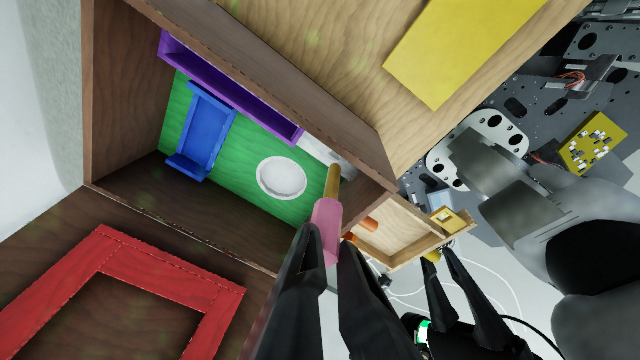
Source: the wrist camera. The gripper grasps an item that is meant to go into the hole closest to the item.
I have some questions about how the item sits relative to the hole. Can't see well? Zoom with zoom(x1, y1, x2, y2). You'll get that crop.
zoom(270, 110, 370, 210)
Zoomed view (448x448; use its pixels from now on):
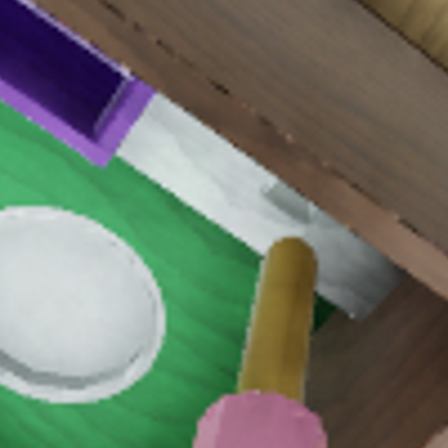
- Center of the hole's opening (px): [304, 188]
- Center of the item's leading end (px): [293, 245]
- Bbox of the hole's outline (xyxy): [262, 149, 347, 226]
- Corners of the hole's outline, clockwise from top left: [299, 149], [347, 184], [309, 226], [262, 193]
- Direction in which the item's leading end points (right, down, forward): [0.15, -0.64, 0.75]
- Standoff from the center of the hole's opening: 20.9 mm
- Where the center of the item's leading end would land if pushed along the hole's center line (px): [299, 172]
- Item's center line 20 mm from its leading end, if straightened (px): [284, 343]
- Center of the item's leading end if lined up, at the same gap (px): [298, 264]
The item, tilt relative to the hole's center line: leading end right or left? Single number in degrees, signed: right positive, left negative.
2
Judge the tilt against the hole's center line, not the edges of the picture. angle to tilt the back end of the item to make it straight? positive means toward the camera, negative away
+8°
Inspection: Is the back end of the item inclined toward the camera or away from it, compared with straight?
The back end is inclined 8° away from the camera.
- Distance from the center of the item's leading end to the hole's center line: 2.5 mm
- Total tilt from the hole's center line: 8 deg
